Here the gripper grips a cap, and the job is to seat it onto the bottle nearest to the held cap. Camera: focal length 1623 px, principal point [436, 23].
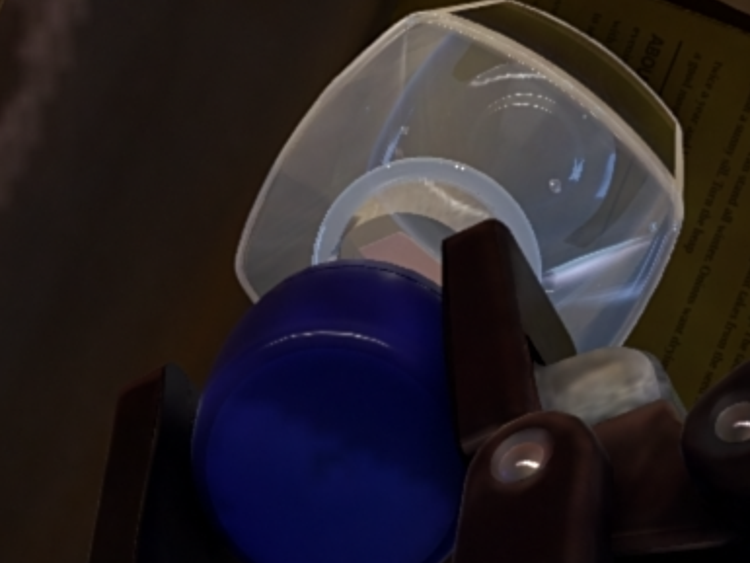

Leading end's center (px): [362, 385]
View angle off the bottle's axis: 15.0 degrees
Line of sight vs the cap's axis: 23.0 degrees
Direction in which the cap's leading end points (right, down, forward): [0.08, -0.16, 0.98]
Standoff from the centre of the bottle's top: 0.034 m
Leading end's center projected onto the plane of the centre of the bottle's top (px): [411, 320]

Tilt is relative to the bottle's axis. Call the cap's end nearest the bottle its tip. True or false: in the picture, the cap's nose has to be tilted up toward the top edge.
False

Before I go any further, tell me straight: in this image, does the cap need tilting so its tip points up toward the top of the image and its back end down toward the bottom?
No

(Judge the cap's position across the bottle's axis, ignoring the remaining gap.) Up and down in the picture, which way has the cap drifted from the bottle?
Down

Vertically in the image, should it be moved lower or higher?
Higher
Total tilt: 8.1 degrees
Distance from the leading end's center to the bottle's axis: 0.003 m
